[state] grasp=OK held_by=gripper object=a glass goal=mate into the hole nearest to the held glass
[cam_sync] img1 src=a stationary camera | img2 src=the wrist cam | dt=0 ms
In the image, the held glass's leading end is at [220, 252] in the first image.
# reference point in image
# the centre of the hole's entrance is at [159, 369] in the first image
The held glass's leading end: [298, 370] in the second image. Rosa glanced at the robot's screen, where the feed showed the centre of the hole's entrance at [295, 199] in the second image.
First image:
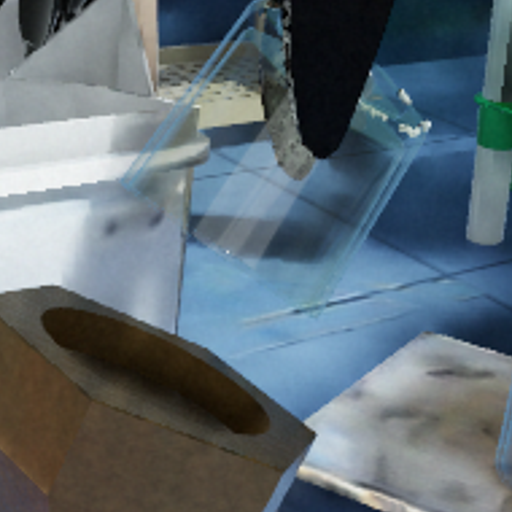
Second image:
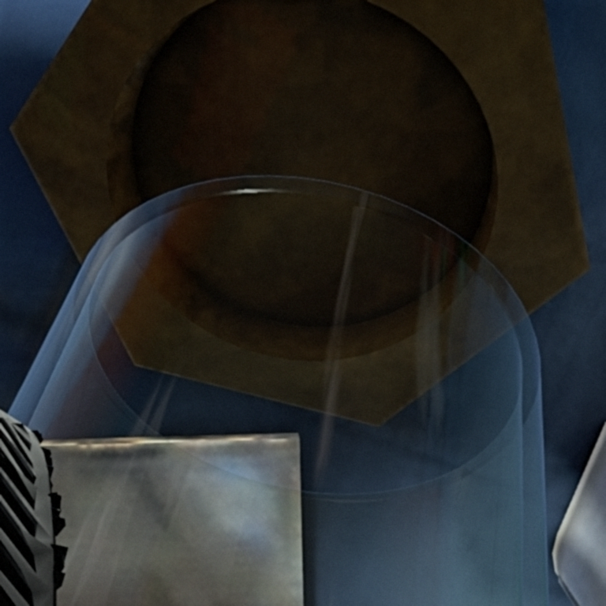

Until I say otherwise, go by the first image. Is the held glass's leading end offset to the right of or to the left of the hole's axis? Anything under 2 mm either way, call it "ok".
ok
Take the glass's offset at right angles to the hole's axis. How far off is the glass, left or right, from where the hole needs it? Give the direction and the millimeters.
0.8 mm right
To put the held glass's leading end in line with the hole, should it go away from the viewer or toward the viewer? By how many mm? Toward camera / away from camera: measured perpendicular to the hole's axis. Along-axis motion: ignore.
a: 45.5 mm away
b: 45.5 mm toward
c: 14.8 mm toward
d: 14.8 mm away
c
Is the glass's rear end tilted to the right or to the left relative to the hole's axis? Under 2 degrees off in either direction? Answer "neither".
Right
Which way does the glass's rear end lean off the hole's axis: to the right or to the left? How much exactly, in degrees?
Right, 7 degrees
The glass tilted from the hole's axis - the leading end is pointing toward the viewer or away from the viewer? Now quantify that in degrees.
Toward, 10 degrees
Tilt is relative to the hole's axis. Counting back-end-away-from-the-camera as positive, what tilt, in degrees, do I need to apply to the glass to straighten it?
-10 degrees
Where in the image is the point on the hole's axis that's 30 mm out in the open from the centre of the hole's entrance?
[201, 284]
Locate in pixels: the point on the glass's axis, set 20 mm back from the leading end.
[255, 199]
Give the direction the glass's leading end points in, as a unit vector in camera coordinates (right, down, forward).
[-0.57, 0.82, 0.09]
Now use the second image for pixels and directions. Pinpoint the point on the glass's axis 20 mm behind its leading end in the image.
[273, 476]
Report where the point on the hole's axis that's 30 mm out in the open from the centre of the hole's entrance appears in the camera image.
[265, 269]
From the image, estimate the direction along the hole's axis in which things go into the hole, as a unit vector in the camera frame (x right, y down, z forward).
[0.15, -0.50, 0.85]
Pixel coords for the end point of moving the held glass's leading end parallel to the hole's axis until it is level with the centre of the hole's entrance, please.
[328, 260]
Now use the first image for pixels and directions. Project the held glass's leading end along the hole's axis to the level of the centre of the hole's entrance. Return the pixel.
[167, 360]
